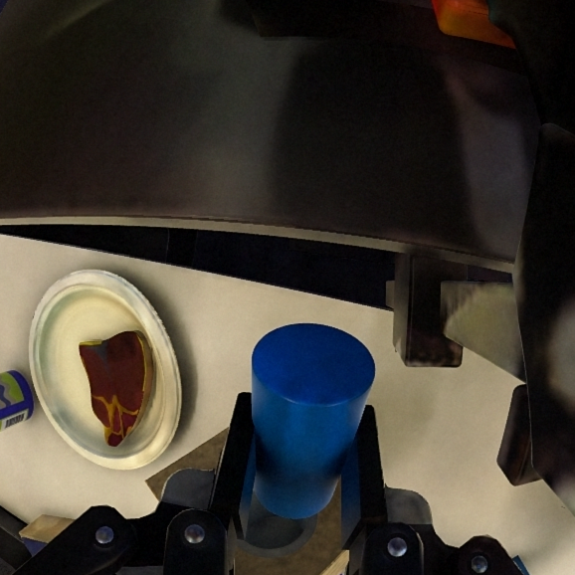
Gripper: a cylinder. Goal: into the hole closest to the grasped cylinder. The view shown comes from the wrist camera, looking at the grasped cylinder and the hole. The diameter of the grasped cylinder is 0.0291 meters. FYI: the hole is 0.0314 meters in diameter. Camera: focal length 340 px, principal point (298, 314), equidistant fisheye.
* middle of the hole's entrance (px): (269, 514)
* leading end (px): (293, 483)
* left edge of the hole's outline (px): (232, 517)
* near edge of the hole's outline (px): (273, 548)
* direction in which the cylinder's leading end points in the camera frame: [-0.08, 0.83, 0.54]
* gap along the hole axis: 25 mm
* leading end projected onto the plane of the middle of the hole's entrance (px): (295, 511)
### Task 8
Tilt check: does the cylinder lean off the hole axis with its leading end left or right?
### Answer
left
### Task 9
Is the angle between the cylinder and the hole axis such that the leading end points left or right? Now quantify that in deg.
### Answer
left, 6°
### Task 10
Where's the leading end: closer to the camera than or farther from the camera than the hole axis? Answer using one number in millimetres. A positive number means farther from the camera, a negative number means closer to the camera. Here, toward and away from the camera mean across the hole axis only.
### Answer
0
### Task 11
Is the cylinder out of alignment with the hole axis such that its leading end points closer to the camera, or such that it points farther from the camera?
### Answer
farther
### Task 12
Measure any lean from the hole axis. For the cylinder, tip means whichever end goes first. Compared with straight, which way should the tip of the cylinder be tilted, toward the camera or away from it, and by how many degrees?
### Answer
Toward the camera, 3°
